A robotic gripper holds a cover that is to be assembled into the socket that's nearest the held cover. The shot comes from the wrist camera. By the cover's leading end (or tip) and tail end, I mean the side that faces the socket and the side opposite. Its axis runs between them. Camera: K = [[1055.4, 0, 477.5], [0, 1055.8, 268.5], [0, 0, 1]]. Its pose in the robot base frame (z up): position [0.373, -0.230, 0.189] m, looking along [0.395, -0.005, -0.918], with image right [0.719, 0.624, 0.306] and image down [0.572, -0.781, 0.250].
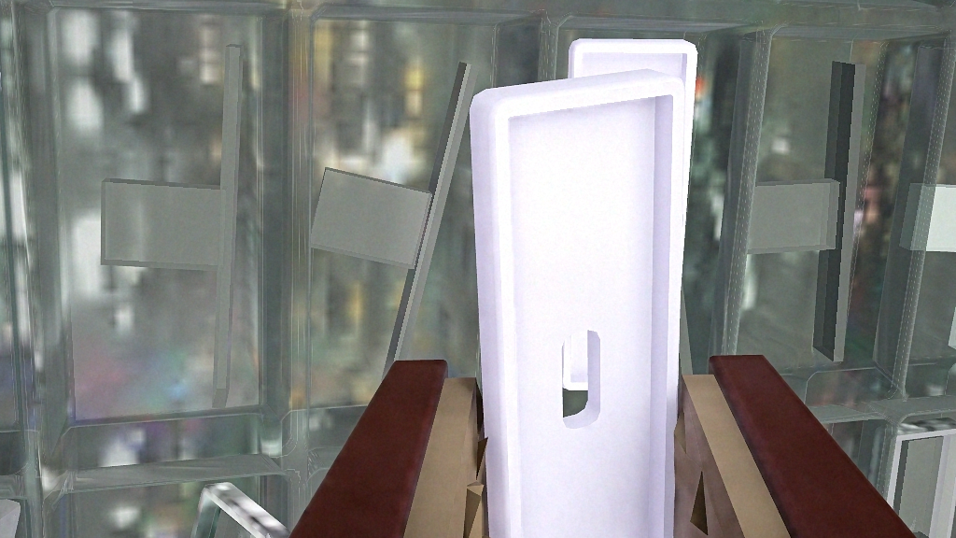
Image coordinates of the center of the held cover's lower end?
(568, 369)
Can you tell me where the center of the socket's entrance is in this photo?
(423, 235)
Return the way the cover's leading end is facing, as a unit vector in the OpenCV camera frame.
[-0.39, -0.31, 0.87]
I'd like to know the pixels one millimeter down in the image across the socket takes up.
10.4
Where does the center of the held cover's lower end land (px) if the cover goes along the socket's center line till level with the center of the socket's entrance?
(417, 237)
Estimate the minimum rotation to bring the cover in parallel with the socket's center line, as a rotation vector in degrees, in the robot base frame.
[0, -7, 0]
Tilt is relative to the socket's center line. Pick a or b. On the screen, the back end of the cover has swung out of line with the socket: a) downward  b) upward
a
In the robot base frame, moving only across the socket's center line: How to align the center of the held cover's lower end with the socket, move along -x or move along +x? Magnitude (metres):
+x, 0.0003 m
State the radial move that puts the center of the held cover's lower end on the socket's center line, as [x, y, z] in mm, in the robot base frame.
[0.3, 0.4, 0.0]
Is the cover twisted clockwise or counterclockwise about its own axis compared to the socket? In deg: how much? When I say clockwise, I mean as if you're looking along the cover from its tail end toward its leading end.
counterclockwise, 7°
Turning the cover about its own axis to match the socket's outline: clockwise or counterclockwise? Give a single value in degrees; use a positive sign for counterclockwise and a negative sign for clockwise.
-7
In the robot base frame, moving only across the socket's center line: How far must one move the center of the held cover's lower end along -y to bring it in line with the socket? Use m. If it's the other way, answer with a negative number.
-0.0004
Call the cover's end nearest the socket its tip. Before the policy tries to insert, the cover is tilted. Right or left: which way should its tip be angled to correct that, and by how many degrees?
Right, 5 degrees
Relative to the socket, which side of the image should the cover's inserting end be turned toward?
Right
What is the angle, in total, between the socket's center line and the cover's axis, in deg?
7°
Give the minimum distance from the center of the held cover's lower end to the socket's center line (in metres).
0.0005 m
